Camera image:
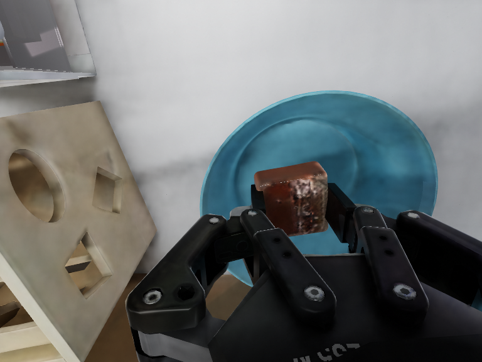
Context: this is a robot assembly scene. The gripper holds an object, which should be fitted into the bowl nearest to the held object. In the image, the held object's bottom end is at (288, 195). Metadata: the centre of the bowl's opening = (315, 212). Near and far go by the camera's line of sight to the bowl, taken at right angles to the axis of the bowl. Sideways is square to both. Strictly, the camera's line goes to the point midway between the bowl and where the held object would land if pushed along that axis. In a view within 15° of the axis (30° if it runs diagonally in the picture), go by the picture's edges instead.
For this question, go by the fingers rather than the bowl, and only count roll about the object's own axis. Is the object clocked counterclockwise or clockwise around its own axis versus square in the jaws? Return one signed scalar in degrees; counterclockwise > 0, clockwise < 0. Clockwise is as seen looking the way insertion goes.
9.1

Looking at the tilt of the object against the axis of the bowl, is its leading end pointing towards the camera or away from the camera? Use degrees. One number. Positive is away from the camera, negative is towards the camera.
-3.0

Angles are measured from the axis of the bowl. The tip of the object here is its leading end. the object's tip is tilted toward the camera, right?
yes

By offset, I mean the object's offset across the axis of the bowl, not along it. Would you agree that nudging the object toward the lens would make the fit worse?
Yes

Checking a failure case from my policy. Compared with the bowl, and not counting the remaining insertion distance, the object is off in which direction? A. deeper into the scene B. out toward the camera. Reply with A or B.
B

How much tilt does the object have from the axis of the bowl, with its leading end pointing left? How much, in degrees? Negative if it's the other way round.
-1.2

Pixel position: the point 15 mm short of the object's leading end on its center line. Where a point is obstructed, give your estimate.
(292, 207)

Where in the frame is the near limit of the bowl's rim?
(269, 107)

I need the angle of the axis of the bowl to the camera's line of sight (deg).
32.9°

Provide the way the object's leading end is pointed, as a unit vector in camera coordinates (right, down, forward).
[0.00, -0.43, 0.90]

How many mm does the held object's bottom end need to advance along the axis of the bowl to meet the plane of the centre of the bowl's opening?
13.3 mm

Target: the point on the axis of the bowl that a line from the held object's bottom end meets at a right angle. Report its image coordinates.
(320, 221)

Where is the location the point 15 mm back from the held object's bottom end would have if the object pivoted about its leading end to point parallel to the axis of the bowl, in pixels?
(291, 206)

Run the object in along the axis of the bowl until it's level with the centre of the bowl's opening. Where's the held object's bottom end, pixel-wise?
(285, 188)
